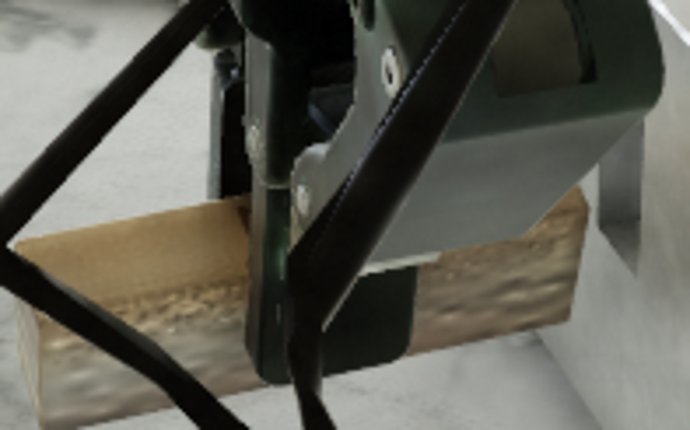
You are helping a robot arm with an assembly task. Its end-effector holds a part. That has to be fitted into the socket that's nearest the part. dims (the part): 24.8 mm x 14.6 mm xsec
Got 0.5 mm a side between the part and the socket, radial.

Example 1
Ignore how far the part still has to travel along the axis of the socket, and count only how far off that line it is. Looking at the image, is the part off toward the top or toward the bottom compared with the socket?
It's off toward the bottom of the image.
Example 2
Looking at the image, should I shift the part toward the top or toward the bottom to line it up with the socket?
Shift it toward the top of the image.
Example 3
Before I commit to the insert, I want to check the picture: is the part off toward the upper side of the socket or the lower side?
It's off toward the lower side in the picture.
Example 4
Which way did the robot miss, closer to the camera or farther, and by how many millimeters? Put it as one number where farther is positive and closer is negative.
+6 mm
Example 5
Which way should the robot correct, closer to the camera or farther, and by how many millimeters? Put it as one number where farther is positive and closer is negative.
-6 mm
